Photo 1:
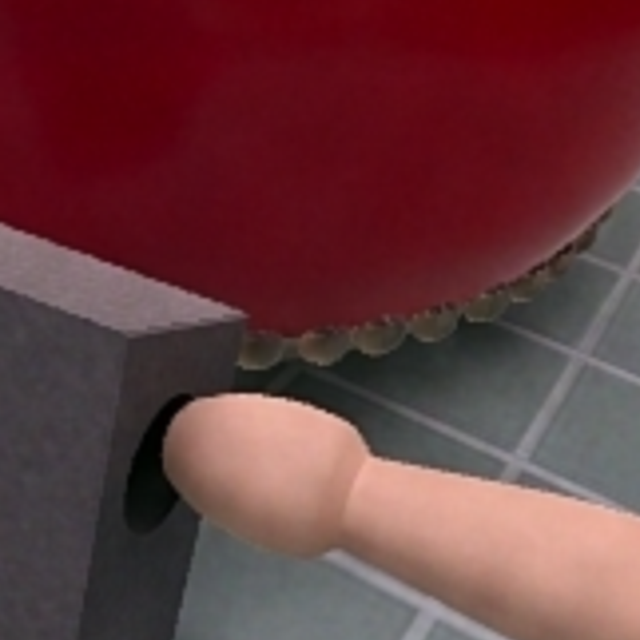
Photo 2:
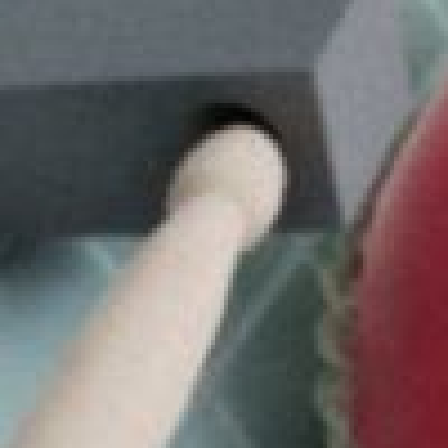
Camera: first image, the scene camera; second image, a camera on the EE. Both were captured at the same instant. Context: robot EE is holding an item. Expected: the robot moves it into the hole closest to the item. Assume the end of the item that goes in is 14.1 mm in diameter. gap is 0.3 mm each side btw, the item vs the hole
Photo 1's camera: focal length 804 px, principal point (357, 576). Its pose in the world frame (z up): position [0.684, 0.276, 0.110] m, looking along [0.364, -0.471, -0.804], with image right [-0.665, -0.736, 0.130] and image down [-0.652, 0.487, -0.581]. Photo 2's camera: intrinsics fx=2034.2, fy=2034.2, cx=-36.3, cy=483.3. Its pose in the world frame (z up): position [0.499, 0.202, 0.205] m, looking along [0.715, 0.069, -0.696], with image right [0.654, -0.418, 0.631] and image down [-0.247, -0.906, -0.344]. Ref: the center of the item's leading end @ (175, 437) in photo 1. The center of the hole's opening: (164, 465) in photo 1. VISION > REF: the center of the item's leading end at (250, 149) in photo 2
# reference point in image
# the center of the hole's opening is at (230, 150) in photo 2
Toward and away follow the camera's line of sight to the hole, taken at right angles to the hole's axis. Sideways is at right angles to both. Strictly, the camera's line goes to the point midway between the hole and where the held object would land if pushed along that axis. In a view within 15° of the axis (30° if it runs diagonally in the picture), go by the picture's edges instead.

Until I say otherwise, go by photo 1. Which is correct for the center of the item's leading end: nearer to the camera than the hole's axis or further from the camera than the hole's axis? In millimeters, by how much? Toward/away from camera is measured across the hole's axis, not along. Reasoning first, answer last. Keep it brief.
Photo 1: leading end at (175, 437), hole at (164, 465)
Photo 2: leading end at (250, 149), hole at (230, 150)
Let g be the gap along the axis, d the offset away from photo 1's camera, and s the offset downward in photo 1
s ≈ -2.9 mm
In photo 1 it looks 0.0 mm out along the axis: 0.93 g + 0.37 d + 0.01 s = 0.0
In photo 2 it looks -1.6 mm out along the axis: 0.59 g + 0.77 d + 0.24 s = -1.6
Solving: g = 0.7 mm, d = -1.7 mm
So: nearer, 1.7 mm

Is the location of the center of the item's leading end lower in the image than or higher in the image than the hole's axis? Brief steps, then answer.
Leading end at (175, 437), hole at (164, 465)
Gap along the axis ≈ 0.7 mm
Pushed straight in, it lands at (168, 435)
Its miss has a component of 29.8 px toward the top of the picture
Scale that way ≈ 10.34 px/mm
Offset = 29.8 / 10.34 = 2.9 mm
So: higher
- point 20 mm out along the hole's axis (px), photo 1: (353, 539)
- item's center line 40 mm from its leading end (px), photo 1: (577, 583)
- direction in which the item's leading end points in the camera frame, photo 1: [-0.93, -0.35, 0.12]
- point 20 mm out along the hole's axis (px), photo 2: (181, 230)
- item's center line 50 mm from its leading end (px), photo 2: (130, 367)
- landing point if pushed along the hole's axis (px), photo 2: (252, 146)
